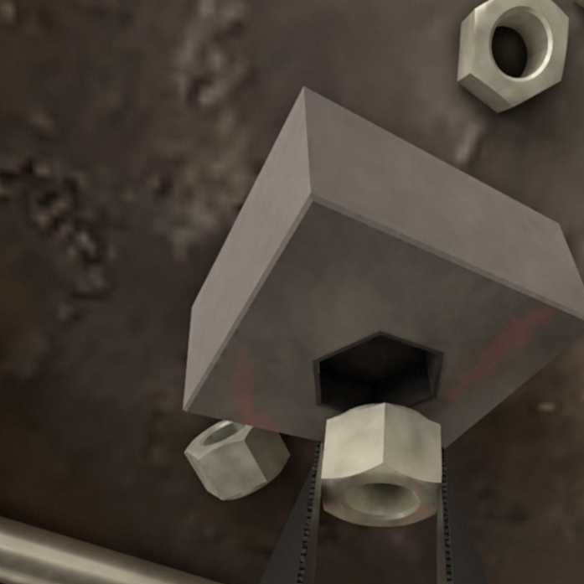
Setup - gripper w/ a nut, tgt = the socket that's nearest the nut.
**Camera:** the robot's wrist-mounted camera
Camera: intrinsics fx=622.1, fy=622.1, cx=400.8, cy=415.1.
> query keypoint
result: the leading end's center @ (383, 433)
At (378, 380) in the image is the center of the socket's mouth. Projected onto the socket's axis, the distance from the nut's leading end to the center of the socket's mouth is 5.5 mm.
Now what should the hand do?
Swing the nut's tail end 8 degrees right, pivoting on its leading end. Move the nut 8.7 mm toward the camera. Then push it straight in.
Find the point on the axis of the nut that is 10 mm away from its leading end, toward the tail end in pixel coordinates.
(381, 481)
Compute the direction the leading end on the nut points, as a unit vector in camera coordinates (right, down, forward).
[0.01, -0.82, 0.58]
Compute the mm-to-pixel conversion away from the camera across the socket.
3.5
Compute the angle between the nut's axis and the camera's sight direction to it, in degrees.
56 degrees
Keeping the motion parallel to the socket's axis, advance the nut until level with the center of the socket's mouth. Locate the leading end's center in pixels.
(379, 408)
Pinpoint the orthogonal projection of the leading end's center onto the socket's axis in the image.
(381, 405)
